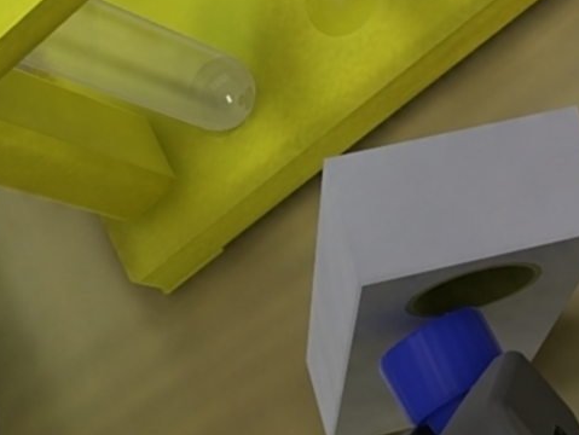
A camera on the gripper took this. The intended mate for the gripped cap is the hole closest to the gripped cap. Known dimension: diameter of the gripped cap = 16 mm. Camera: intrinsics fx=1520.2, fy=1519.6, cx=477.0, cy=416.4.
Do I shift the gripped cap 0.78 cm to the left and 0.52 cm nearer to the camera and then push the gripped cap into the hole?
Not yet. That move goes the wrong way. Swing the gripped cap's rear end 14° to the left and 4° nearer to the camera, pivoting on its leading end. Shift the gripped cap 0.78 cm to the right and 0.52 cm nearer to the camera. Then guide it straight in.
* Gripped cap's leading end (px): [426, 335]
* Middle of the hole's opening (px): [473, 290]
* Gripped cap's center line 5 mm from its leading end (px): [445, 366]
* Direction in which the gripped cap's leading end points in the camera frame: [-0.50, -0.86, 0.11]
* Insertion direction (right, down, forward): [-0.27, -0.94, 0.19]
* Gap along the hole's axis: 0.28 cm
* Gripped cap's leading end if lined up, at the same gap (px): [479, 310]
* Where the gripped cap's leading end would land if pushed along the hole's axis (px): [421, 316]
